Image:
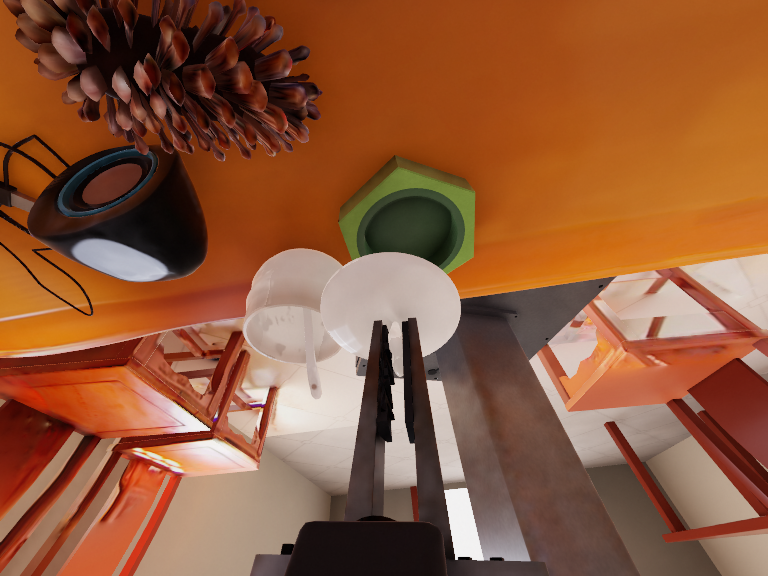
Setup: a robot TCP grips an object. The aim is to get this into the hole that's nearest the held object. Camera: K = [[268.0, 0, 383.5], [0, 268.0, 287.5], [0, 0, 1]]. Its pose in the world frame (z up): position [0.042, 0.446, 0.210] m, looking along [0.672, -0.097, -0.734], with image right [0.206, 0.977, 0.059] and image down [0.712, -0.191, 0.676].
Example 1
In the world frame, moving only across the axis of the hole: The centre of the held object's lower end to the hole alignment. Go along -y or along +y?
+y
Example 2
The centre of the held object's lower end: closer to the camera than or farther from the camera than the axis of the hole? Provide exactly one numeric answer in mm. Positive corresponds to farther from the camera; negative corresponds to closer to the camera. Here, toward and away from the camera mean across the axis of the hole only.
-14
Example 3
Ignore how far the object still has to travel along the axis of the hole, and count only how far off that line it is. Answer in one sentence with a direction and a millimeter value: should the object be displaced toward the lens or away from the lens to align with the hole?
It should be displaced 14 mm away from the lens.
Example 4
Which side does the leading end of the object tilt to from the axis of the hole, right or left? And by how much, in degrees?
4 degrees right
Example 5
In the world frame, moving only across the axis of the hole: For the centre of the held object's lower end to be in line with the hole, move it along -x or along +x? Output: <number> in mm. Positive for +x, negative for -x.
15
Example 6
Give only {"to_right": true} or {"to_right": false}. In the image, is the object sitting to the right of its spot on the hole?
{"to_right": false}
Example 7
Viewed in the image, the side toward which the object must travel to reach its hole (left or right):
Right
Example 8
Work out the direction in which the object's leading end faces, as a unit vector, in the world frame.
[0.15, 0.06, -0.99]
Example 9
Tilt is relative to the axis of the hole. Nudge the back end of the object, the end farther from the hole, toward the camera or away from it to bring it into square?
Away from it
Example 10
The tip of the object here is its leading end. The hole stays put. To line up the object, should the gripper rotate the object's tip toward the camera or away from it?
Rotate the tip 9° toward the camera.
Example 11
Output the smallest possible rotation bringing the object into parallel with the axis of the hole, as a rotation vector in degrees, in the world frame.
[-3, 9, 0]
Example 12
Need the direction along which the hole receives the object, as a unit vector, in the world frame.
[0.00, 0.00, -1.00]
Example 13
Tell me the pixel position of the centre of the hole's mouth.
(410, 241)
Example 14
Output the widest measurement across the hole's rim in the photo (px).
95
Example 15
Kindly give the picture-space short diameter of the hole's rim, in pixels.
79
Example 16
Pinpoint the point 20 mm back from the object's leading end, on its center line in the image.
(389, 339)
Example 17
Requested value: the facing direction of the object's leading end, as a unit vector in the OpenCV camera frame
[0.03, -0.57, 0.82]
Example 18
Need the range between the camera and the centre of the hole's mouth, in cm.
22.2 cm
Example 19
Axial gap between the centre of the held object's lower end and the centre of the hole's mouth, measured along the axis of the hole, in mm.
86 mm
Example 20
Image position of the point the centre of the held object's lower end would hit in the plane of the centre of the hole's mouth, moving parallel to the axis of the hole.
(381, 231)
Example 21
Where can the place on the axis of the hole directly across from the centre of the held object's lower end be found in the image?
(430, 322)
